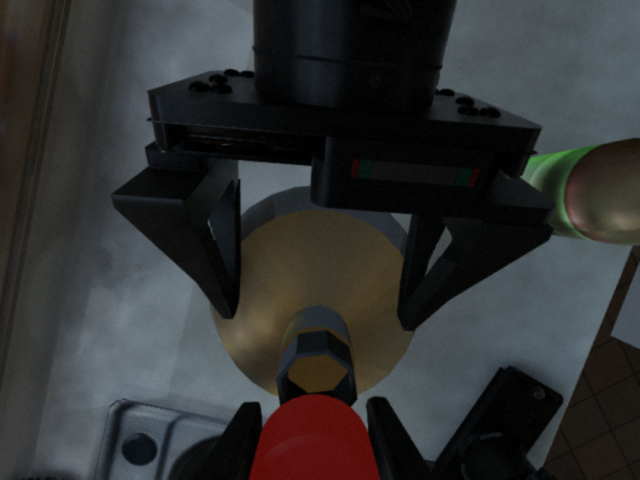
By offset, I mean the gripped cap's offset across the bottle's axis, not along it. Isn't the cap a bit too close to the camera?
No
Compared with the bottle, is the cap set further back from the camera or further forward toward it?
Further back
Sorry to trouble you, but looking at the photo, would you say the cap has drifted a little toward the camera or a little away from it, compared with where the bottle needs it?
away
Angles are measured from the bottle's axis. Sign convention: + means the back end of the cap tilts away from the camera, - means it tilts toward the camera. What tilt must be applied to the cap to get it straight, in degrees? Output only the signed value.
+6
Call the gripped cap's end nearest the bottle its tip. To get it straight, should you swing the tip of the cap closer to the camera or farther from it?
closer
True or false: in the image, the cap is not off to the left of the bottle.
False
